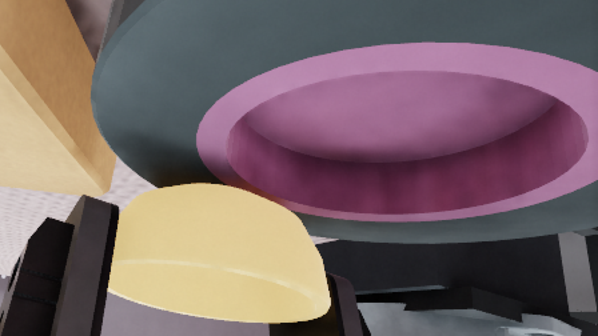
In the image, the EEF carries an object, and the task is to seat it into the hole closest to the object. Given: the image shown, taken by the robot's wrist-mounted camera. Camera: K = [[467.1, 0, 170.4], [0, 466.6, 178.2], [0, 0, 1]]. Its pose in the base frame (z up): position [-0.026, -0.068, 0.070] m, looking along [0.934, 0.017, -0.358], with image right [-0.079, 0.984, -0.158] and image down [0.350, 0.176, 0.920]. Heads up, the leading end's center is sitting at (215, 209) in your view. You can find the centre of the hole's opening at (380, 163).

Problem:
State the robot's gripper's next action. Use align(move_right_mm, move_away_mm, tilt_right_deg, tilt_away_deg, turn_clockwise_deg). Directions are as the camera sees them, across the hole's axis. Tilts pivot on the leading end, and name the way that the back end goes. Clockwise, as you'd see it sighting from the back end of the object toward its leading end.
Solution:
align(29.6, -25.0, -1, 5, 0)

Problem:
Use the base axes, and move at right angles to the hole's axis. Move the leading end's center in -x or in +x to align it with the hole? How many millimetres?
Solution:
-x, 32.1 mm

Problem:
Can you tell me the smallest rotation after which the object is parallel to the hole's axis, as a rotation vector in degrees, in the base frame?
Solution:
[0, 5, 0]

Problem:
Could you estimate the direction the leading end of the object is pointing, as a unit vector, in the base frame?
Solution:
[0.08, 0.01, -1.00]

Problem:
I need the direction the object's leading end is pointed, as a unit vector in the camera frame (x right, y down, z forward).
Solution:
[0.16, -0.89, 0.43]

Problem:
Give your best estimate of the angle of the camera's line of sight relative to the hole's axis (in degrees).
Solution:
65.2°

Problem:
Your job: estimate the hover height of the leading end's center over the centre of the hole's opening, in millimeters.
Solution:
2.2 mm

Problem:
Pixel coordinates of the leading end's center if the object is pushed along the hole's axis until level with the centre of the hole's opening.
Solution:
(216, 200)

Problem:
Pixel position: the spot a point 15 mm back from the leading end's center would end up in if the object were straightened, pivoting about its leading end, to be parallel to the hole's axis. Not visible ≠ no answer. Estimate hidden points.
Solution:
(207, 275)

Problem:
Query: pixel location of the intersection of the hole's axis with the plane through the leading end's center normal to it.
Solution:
(380, 175)
